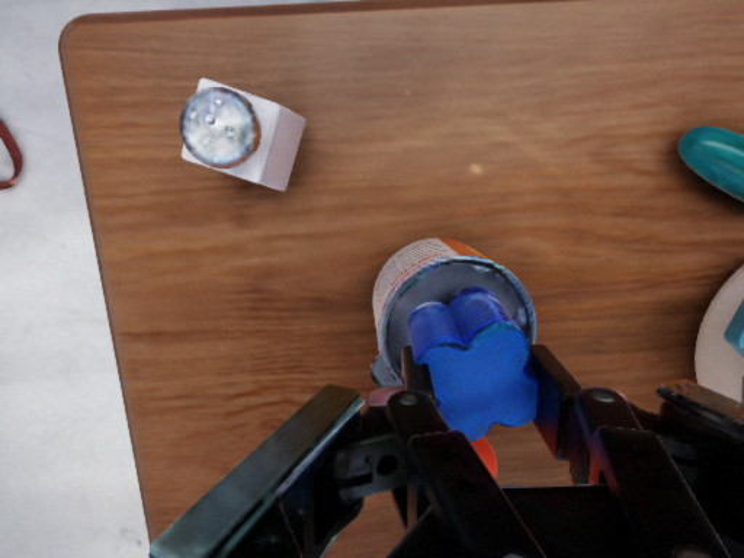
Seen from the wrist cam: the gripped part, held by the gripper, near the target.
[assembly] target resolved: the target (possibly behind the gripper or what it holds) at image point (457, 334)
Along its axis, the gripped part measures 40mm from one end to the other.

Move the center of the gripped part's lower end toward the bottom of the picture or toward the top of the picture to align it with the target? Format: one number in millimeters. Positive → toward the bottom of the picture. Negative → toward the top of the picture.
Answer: 0.4
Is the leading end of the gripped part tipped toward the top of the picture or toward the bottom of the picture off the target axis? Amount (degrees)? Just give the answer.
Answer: 3° up
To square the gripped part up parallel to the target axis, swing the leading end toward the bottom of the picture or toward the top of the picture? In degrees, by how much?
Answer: 3° down
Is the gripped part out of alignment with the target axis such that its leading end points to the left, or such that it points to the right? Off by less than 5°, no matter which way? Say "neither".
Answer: neither
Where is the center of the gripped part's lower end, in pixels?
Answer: (460, 336)
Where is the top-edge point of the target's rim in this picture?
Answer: (460, 263)
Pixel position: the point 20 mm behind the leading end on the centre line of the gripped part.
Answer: (468, 358)
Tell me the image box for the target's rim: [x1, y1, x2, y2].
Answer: [386, 265, 528, 400]
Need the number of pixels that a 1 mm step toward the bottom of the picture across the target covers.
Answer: 2.4
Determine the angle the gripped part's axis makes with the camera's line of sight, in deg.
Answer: 24
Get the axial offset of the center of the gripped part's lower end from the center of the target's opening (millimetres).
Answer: 4.1
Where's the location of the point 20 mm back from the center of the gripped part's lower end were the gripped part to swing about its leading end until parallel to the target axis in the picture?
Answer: (472, 355)
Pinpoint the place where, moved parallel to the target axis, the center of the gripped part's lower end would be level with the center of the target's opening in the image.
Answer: (457, 333)
